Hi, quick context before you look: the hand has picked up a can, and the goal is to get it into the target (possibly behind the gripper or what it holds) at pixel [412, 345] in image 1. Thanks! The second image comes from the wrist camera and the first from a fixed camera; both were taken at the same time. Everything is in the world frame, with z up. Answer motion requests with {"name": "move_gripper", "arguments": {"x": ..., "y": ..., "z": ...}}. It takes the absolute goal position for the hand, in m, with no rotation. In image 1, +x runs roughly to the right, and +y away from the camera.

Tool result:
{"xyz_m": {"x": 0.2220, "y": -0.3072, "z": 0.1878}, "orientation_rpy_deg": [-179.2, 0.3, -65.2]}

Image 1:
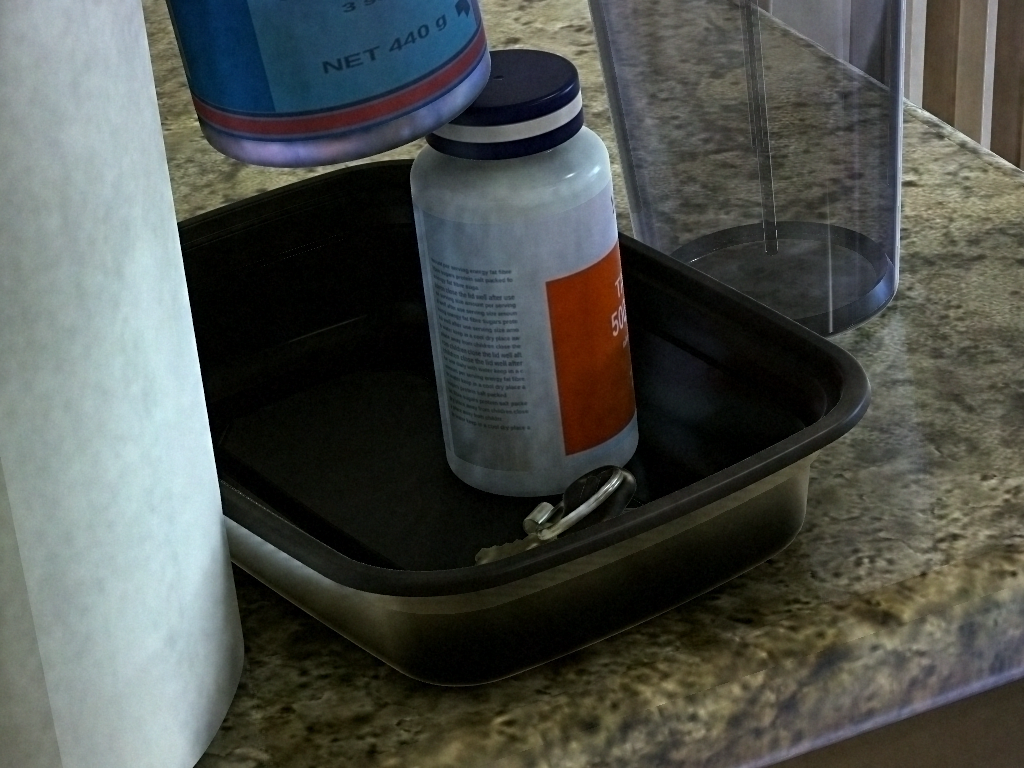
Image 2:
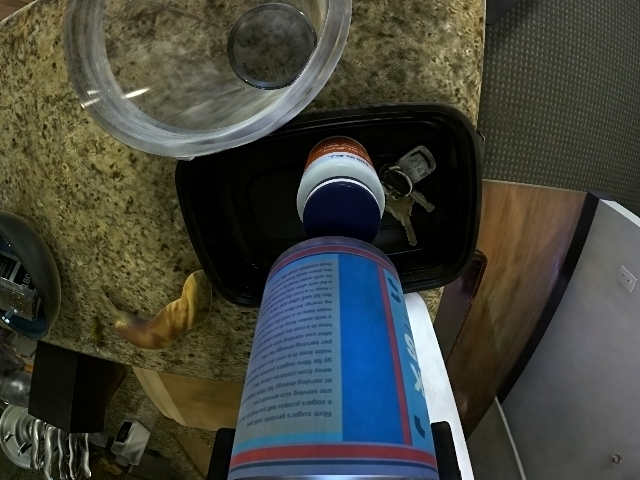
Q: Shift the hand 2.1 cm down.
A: {"name": "move_gripper", "arguments": {"x": 0.2220, "y": -0.3072, "z": 0.1668}}
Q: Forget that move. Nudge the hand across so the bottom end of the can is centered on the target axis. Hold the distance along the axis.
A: {"name": "move_gripper", "arguments": {"x": 0.2299, "y": -0.3030, "z": 0.1878}}
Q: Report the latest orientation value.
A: [-179.2, 0.3, -65.2]
